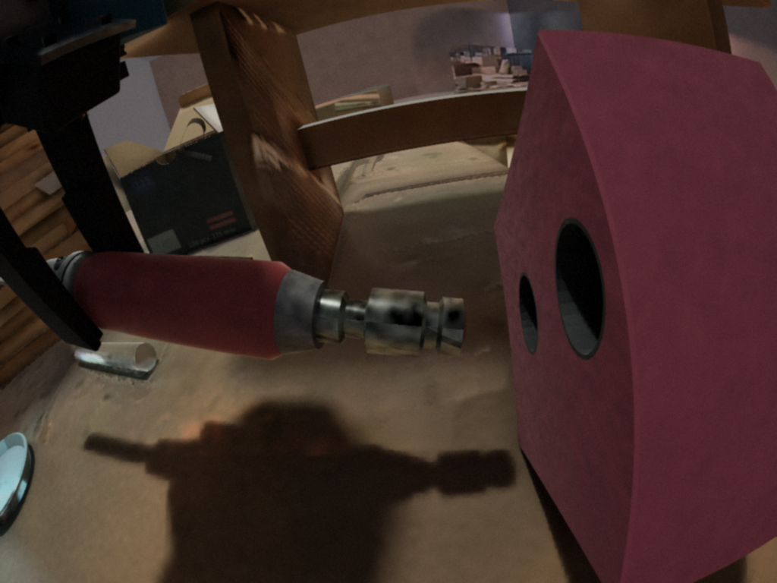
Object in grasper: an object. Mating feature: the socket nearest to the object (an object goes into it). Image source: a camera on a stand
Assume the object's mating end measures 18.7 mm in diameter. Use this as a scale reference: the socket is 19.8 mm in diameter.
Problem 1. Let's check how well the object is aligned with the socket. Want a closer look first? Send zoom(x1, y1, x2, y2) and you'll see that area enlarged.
zoom(260, 160, 610, 510)
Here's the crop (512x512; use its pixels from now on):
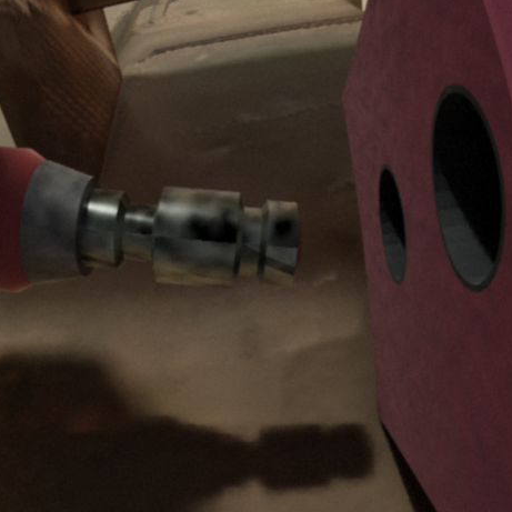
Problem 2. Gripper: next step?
Swing the object's tail end 11° down in the image and 7° farther from the camera, pivoting on its leading end. Move the object 2 mm up in the image. Then push it straight in.
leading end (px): [297, 245]
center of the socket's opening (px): [391, 224]
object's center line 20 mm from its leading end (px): [184, 236]
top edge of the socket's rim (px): [384, 168]
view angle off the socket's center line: 78°
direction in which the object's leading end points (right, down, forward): [0.99, 0.08, -0.08]
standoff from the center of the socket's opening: 17 mm
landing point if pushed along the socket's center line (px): [392, 234]
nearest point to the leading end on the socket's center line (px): [296, 236]
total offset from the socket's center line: 2 mm
